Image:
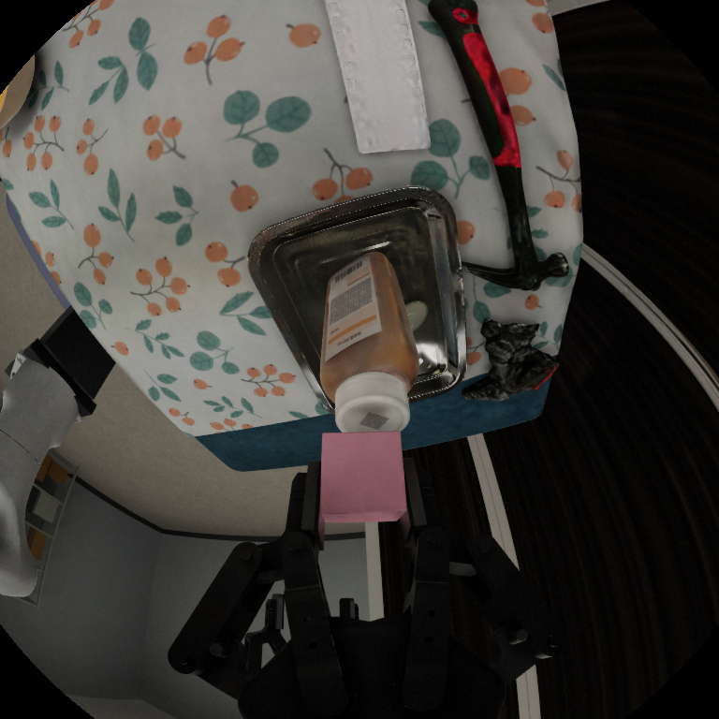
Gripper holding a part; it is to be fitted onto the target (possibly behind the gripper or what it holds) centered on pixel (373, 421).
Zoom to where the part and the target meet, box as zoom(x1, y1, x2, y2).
zoom(210, 330, 460, 580)
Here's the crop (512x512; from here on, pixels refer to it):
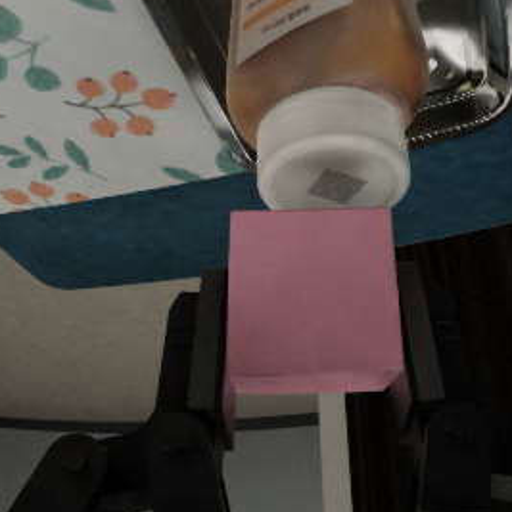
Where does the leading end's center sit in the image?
[308, 235]
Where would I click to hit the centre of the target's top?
[334, 188]
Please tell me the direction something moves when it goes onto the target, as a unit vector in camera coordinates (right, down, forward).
[-0.04, -0.68, 0.73]
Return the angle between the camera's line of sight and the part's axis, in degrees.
69°
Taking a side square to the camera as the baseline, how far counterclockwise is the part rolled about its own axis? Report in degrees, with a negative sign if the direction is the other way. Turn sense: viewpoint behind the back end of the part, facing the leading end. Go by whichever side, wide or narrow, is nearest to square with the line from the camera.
-1
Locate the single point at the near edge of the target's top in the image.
[333, 138]
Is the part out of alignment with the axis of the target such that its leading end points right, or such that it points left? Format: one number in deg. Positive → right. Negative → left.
1
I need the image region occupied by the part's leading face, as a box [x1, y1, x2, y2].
[227, 205, 390, 258]
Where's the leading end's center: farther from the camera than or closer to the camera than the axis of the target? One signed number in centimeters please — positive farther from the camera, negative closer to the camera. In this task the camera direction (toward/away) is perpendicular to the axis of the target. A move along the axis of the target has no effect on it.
-0.7
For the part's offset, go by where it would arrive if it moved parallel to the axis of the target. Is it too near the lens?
Yes
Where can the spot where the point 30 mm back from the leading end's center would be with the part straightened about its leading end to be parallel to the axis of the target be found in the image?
[313, 352]
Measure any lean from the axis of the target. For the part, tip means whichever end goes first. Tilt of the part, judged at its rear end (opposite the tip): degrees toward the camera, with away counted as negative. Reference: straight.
-10°
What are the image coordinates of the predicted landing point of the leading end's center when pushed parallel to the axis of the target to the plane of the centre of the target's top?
[305, 174]
